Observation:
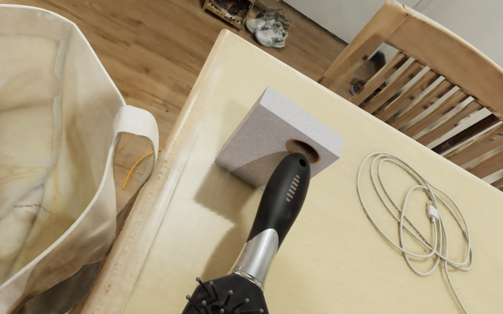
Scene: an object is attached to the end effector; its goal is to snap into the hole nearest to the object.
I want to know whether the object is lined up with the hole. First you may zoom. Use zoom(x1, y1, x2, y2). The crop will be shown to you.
zoom(220, 90, 390, 260)
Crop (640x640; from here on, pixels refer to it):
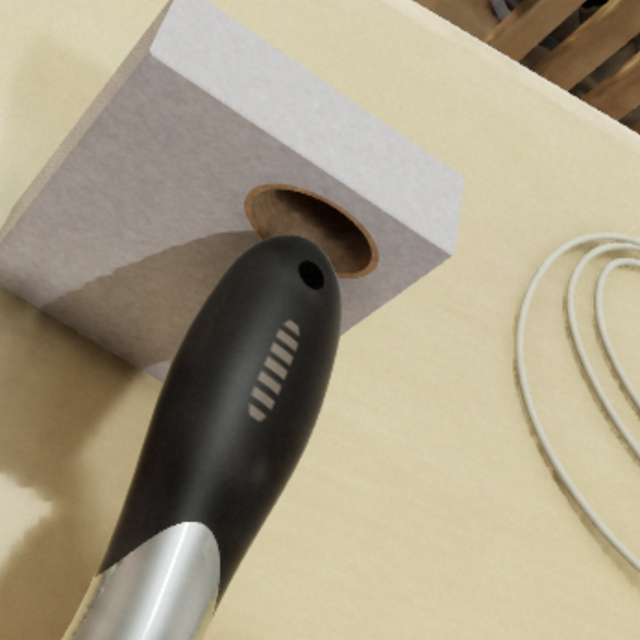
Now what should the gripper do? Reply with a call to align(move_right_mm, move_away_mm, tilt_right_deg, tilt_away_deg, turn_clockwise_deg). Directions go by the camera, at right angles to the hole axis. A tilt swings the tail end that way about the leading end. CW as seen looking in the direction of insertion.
align(-0.3, -0.5, 6, 1, 0)
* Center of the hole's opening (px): (311, 232)
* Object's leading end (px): (309, 246)
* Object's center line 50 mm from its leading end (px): (233, 424)
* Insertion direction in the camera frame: [0.29, -0.69, 0.66]
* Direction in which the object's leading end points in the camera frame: [0.39, -0.65, 0.65]
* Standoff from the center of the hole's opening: 3.7 mm
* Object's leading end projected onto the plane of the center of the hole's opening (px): (312, 234)
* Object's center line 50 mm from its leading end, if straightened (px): (259, 435)
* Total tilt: 6°
